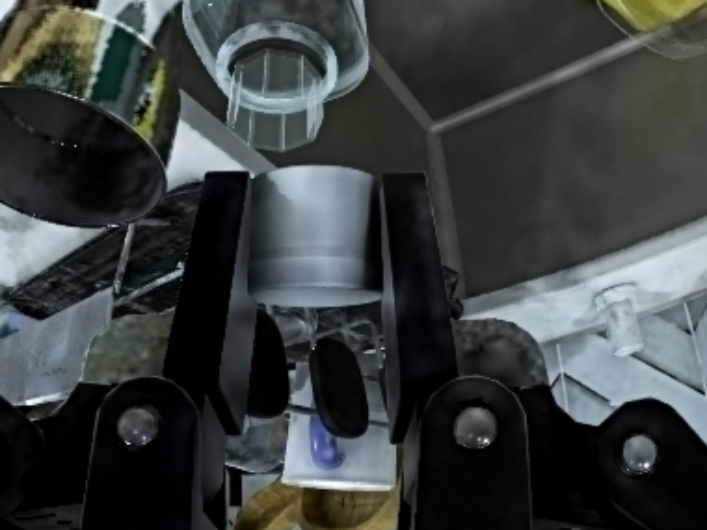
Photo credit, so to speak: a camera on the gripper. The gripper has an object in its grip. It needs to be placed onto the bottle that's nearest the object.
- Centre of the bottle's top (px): [273, 123]
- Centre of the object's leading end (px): [313, 188]
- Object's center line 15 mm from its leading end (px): [314, 275]
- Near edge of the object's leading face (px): [317, 163]
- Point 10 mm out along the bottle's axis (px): [271, 167]
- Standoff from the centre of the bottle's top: 14.1 mm
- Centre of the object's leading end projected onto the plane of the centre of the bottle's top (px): [314, 124]
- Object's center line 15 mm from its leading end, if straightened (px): [313, 268]

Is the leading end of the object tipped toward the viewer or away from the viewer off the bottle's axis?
Toward

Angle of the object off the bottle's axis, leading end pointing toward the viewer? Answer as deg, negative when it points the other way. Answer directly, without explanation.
14.6

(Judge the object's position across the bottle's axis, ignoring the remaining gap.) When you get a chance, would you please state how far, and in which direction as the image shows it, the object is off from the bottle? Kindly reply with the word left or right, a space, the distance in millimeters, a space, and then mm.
right 7.4 mm

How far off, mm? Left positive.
-7.4 mm
